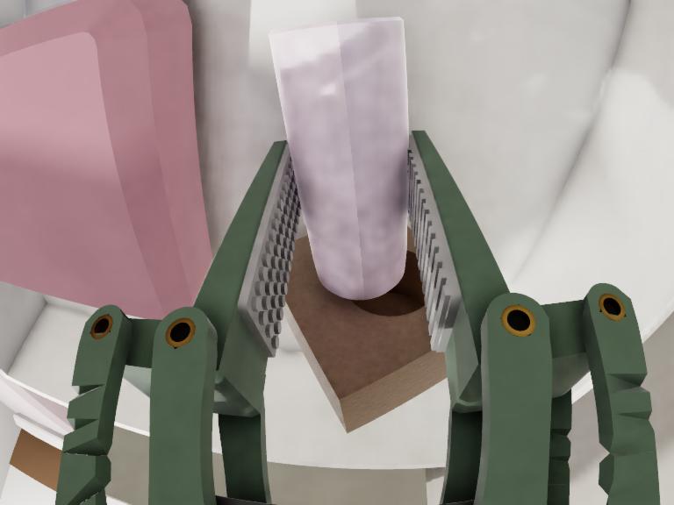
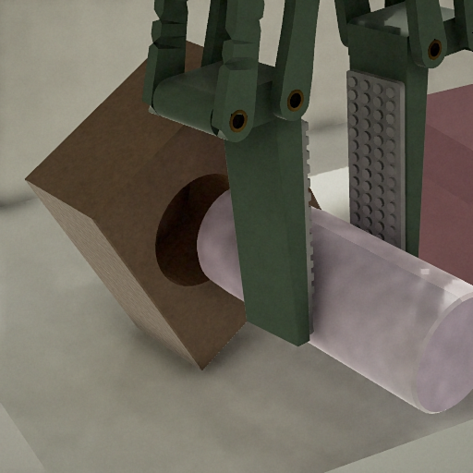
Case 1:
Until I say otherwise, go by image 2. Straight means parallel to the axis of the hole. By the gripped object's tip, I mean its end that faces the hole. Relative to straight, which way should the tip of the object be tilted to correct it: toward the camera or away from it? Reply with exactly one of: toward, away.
away
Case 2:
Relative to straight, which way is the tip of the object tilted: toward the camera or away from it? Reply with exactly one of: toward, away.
toward
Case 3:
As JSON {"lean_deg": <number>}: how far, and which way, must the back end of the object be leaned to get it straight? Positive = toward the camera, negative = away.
{"lean_deg": 2}
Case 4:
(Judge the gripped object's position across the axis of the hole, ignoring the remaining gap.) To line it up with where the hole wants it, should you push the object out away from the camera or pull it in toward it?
Pull in
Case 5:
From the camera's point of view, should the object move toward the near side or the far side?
Toward the near side.
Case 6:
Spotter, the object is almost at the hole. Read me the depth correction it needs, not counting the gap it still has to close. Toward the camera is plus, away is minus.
+11 mm
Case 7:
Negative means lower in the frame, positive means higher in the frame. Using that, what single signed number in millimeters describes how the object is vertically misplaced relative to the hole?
+5 mm
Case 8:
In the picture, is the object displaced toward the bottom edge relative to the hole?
No
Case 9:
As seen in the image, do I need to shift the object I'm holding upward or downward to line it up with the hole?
downward
